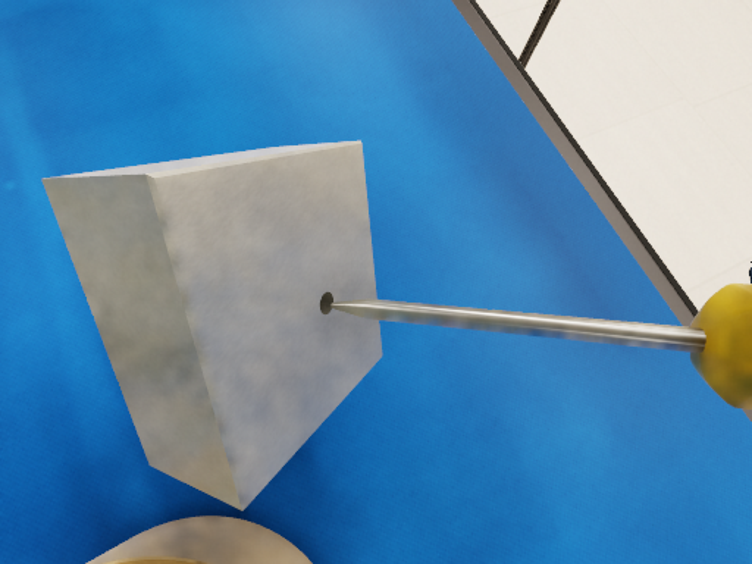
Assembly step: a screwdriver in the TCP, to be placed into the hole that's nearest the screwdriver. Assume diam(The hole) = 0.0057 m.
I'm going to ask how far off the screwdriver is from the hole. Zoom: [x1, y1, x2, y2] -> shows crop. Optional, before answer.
[310, 220, 460, 370]
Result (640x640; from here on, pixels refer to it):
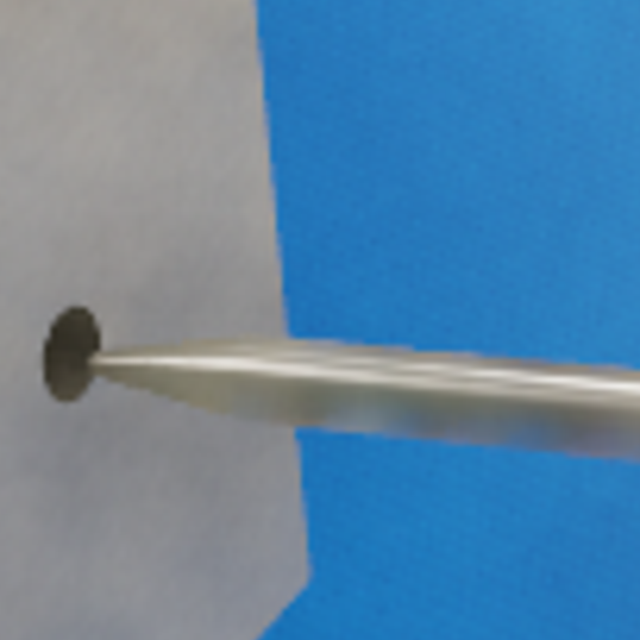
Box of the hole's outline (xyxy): [42, 305, 100, 403]
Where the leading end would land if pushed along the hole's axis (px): [68, 359]

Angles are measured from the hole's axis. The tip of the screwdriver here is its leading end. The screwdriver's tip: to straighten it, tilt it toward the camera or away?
Away, by 11°.
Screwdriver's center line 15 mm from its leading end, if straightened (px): [332, 398]
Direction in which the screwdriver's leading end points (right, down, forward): [-0.96, -0.08, 0.28]

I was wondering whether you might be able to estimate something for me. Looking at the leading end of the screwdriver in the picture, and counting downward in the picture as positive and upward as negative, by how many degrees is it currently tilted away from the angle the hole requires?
+2°

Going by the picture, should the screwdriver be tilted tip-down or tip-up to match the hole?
tip-up
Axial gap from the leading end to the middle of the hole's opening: 1.8 mm
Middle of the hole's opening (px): [72, 354]
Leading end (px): [95, 363]
